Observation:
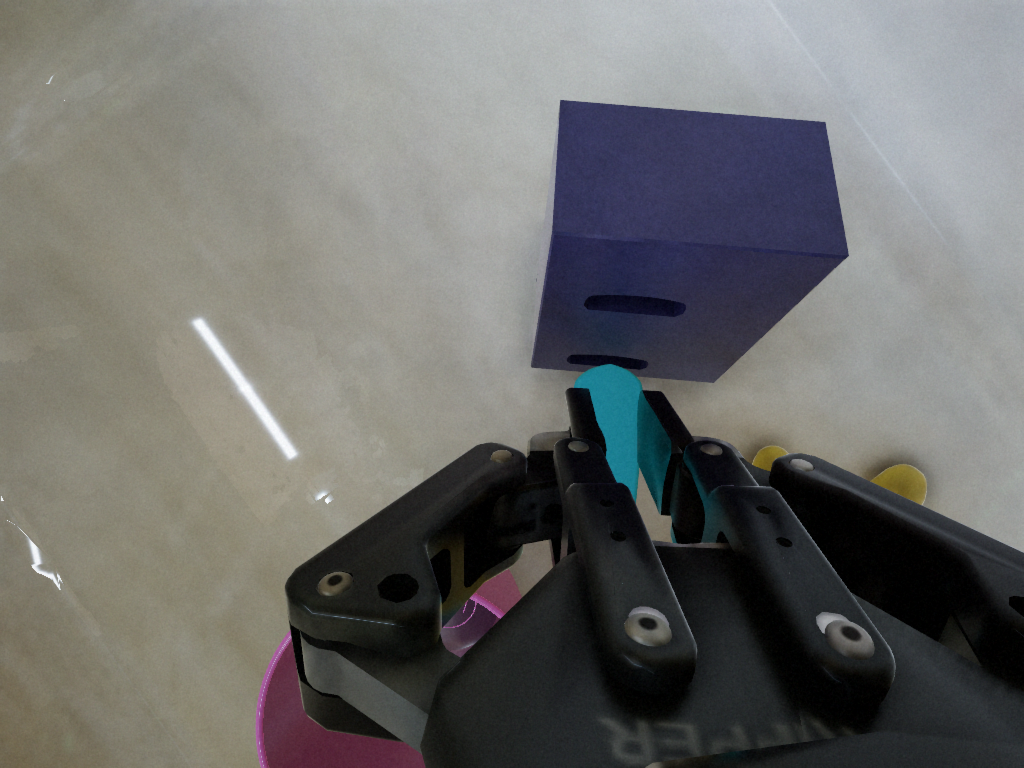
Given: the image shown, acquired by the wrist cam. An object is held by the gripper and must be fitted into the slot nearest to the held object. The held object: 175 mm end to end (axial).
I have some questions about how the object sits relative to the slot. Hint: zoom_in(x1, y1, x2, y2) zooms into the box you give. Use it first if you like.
zoom_in(510, 280, 700, 470)
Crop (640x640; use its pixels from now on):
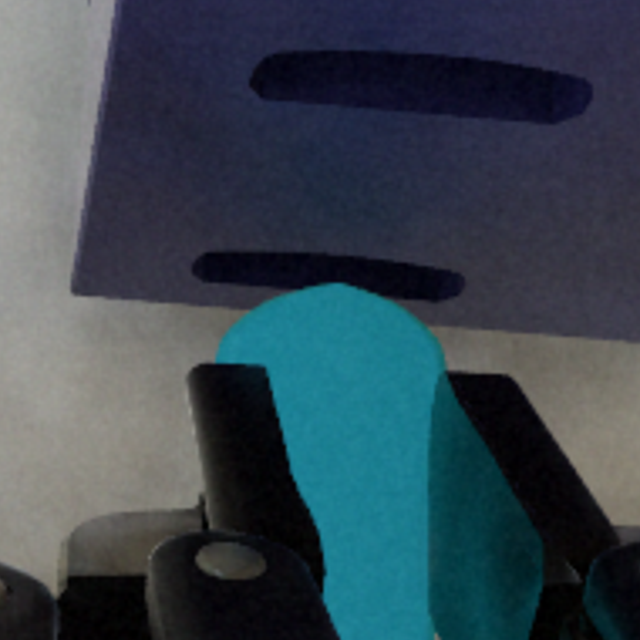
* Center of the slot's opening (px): (329, 274)
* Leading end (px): (332, 287)
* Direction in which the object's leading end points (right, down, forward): [0.04, -0.99, 0.15]
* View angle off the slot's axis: 66.0°
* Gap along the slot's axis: 3.1 mm
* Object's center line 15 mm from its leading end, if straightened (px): (330, 434)
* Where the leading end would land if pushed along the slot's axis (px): (332, 258)
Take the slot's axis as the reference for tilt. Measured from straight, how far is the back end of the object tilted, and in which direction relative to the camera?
12.7°, away from the camera
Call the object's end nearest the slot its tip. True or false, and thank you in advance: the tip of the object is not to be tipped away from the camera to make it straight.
False
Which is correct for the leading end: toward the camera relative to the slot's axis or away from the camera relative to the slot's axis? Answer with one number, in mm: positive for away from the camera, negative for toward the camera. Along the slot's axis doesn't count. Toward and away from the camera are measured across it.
-3.8
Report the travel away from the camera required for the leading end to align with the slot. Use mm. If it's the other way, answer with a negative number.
3.8
